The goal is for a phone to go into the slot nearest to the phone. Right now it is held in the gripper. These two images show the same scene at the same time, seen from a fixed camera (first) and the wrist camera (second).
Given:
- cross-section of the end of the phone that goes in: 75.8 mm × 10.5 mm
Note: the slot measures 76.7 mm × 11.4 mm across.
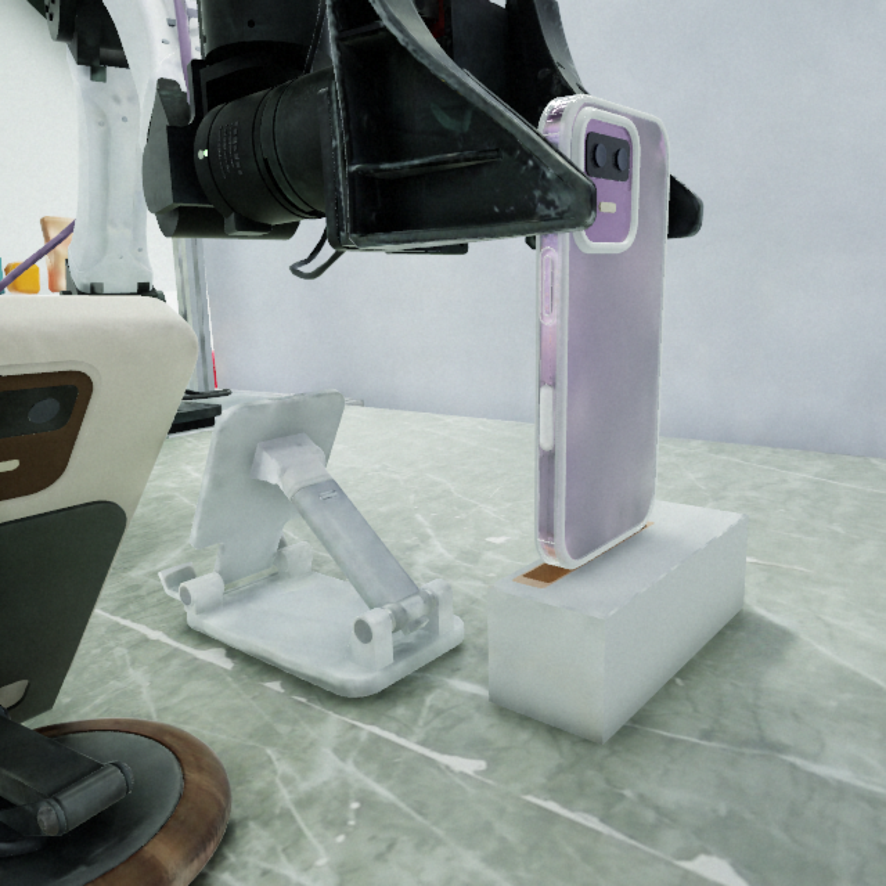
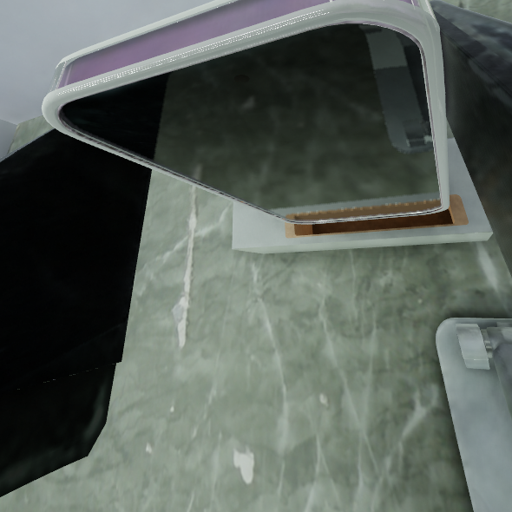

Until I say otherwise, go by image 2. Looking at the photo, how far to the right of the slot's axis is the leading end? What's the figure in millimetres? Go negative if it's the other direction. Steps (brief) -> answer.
Leading end at x=363, y=209, slot at x=366, y=217
Gap along the axis ≈ 1.8 mm
Pushed straight in, it lands at x=364, y=209
Its miss has a component of 0.6 px to the left
Scale that way ≈ 2.03 px/mm
Offset = 0.6 / 2.03 = 0.3 mm
Answer: -0.3

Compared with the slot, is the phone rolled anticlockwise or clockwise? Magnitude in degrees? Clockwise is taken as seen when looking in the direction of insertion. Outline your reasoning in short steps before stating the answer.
Across its leading end, its midline runs from x=306, y=214 to x=428, y=202
Matched to the slot, that would run from x=306, y=214 to x=428, y=202
So it's rolled about 0°
Answer: 0°

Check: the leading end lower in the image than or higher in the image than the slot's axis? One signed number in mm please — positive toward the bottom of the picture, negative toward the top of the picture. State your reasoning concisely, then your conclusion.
Leading end at x=363, y=209, slot at x=366, y=217
Gap along the axis ≈ 1.8 mm
Pushed straight in, it lands at x=364, y=209
Its miss has a component of 8.3 px toward the top of the picture
Scale that way ≈ 2.17 px/mm
Offset = 8.3 / 2.17 = 3.8 mm
Answer: -3.8

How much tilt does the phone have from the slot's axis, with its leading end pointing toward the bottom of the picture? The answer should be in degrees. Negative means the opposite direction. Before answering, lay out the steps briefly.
Leading end at x=363, y=209
50 mm back along its center line: x=337, y=185
If it were straight, that would be at x=336, y=188
The difference has a component of 2.2 px toward the top of the picture
At about 2.68 px/mm, that's 2.2 / 2.68 = 0.8 mm
Its back end leans asin(0.8 / 50) = 1° that way, so its leading end points toward the bottom of the picture
Answer: 1
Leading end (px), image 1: x=600, y=545
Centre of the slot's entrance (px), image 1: x=590, y=548
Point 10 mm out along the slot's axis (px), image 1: x=590, y=523
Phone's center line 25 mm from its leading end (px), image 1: x=601, y=480
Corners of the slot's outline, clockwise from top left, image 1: x=520, y=576, x=622, y=520, x=648, y=525, x=549, y=583
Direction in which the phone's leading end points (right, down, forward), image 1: [0.02, 0.98, 0.22]
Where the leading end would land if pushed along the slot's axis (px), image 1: x=599, y=550

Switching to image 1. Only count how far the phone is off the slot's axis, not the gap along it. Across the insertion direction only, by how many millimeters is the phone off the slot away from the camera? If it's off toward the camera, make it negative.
-1.6 mm

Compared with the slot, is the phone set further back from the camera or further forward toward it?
Further forward

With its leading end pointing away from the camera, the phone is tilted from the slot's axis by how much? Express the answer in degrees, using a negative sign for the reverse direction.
1

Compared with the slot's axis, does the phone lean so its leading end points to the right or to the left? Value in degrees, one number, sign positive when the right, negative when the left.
0
